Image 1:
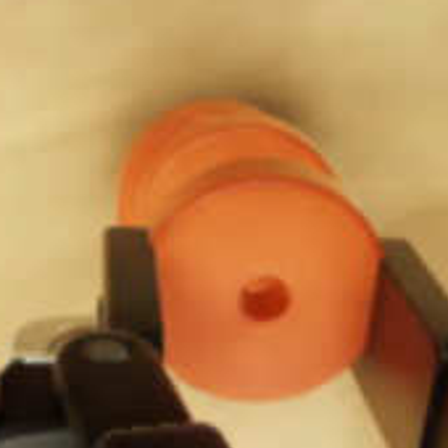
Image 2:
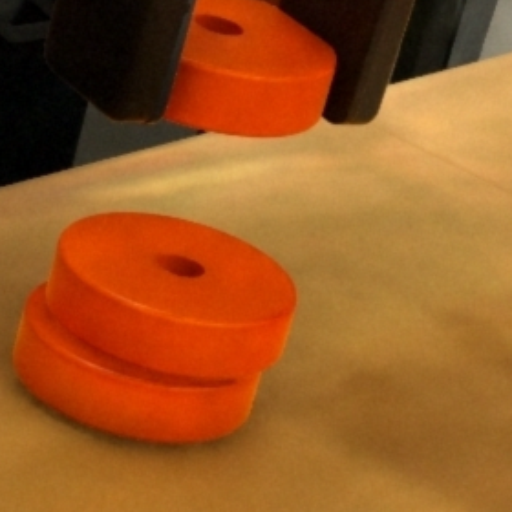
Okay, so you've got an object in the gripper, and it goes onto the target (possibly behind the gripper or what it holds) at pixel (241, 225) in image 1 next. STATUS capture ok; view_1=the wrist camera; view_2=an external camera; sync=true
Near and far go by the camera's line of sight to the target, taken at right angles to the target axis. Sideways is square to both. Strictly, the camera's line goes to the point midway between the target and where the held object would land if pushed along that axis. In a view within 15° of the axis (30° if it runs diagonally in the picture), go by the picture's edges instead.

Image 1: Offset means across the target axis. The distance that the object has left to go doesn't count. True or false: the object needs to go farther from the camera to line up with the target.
True
